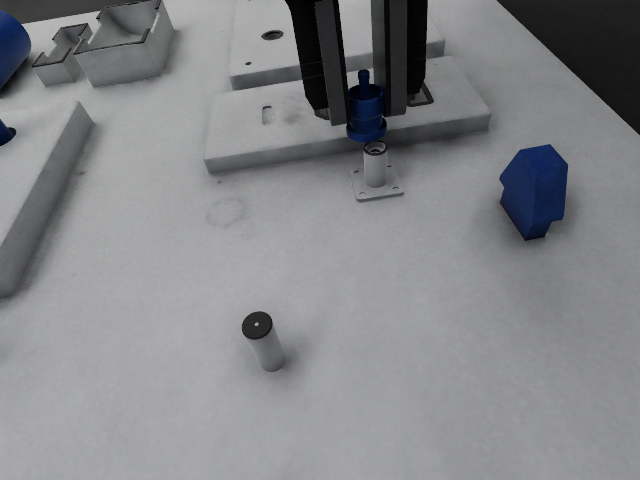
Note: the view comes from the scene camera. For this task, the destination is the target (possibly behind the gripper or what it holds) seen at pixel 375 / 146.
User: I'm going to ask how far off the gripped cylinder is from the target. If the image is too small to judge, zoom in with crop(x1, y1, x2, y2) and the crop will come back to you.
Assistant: crop(290, 60, 440, 210)
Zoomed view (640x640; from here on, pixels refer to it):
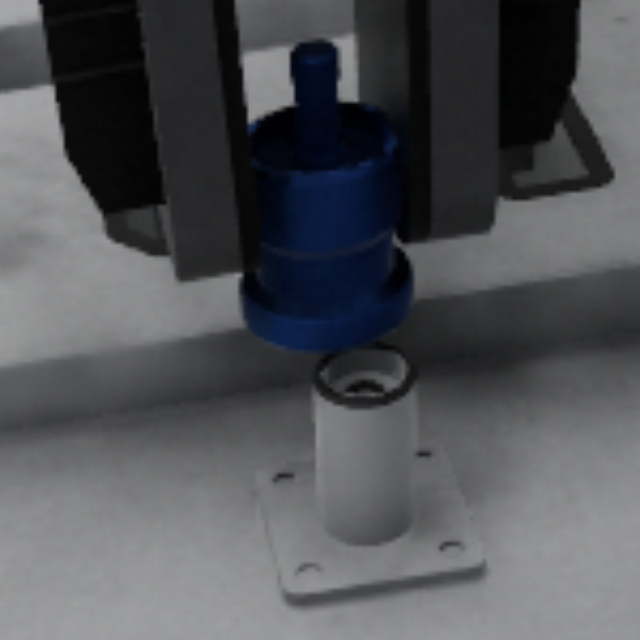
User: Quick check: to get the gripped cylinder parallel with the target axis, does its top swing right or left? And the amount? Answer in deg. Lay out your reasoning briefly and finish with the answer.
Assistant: Lower end at (327, 309)
20 mm back along its center line: (316, 77)
If it were straight, that would be at (319, 85)
The difference has a component of 3.2 px left
At about 13.33 px/mm, that's 3.2 / 13.33 = 0.2 mm
Its top leans asin(0.2 / 20) = 1° that way, so its lower end points right
So: 1° right
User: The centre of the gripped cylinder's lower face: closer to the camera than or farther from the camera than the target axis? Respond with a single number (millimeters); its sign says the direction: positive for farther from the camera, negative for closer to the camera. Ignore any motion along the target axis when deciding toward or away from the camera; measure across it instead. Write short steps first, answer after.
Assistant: Lower end at (327, 309), target at (364, 370)
Gap along the axis ≈ 1.0 mm
Pushed straight on, it lands at (327, 319)
Its miss has a component of 53.3 px farther from the camera
Scale that way ≈ 7.35 px/mm
Offset = 53.3 / 7.35 = 7.3 mm
So: +7.3
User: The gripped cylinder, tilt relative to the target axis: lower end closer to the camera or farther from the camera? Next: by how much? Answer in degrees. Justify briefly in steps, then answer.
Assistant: Lower end at (327, 309)
20 mm back along its center line: (316, 77)
If it were straight, that would be at (319, 85)
The difference has a component of 9.0 px farther from the camera
At about 6.79 px/mm, that's 9.0 / 6.79 = 1.3 mm
Its top leans asin(1.3 / 20) = 4° that way, so its lower end points closer to the camera
So: 4° closer
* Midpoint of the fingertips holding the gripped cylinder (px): (309, 133)
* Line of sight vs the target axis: 53°
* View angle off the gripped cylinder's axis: 59°
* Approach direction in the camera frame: [0.12, 0.64, 0.76]
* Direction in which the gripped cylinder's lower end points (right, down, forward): [0.12, 0.69, 0.71]
